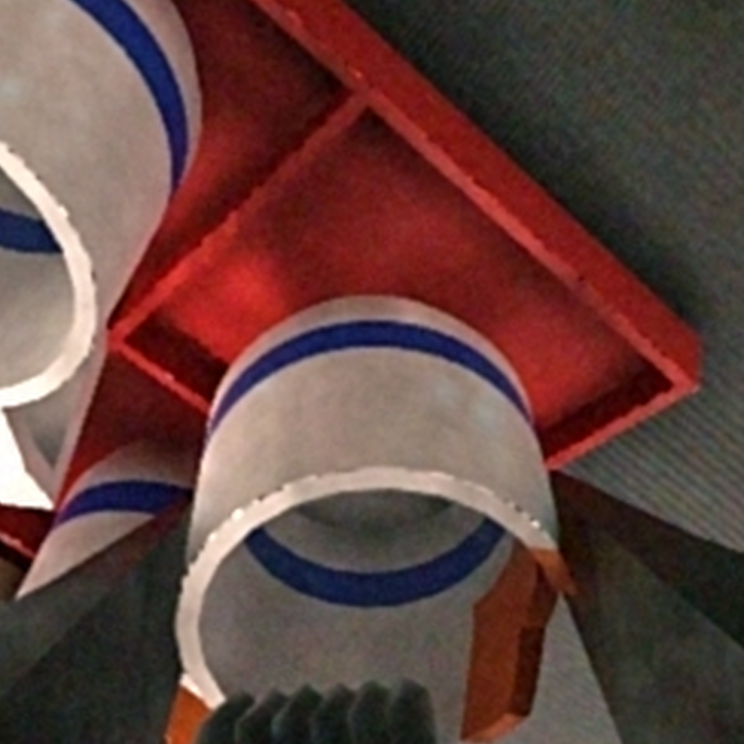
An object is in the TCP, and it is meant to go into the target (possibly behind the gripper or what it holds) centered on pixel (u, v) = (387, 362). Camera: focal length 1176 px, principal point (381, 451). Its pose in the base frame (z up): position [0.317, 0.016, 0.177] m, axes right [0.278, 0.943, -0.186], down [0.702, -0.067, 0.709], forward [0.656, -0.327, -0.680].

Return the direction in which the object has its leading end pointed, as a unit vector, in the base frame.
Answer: [0.16, -0.26, -0.95]

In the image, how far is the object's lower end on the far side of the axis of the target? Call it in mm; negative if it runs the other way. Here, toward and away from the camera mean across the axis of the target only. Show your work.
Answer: Leading end at (369, 416), target at (387, 362)
Gap along the axis ≈ 14.4 mm
Pushed straight in, it lands at (384, 363)
Its miss has a component of 2.3 px away from the camera
Scale that way ≈ 3.9 px/mm
Offset = 2.3 / 3.9 = 0.6 mm
Answer: +0.6

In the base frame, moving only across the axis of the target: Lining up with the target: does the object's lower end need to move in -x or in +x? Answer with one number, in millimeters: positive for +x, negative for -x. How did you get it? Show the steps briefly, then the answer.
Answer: Move right ≈ 0.6 mm, along [0.47, 0.88, 0.00]
Move away from the camera ≈ -0.6 mm, along [0.88, -0.47, 0.00]
x: 0.6 × 0.47 + -0.6 × 0.88 = -0.2 mm
Answer: -0.2

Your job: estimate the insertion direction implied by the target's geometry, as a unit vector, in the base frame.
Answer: [0.00, 0.00, -1.00]

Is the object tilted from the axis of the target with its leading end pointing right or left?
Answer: Left

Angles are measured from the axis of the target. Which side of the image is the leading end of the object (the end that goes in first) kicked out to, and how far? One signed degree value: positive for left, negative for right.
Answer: 9°

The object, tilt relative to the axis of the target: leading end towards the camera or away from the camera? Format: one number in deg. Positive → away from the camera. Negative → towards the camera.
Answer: +15

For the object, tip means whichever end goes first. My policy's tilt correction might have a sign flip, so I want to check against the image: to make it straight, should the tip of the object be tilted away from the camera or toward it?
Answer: The tip should be tilted toward the camera.

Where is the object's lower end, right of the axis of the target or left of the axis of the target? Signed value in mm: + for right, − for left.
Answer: -0.6

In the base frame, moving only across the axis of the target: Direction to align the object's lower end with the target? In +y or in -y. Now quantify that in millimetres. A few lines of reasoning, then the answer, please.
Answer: Move right ≈ 0.6 mm, along [0.47, 0.88, 0.00]
Move away from the camera ≈ -0.6 mm, along [0.88, -0.47, 0.00]
y: 0.6 × 0.88 + -0.6 × -0.47 = 0.8 mm
Answer: +y, 0.8 mm
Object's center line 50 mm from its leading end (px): (376, 597)
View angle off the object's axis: 32°
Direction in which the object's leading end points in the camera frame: [-0.03, -0.55, 0.84]
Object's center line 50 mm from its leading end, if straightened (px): (305, 644)
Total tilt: 18°
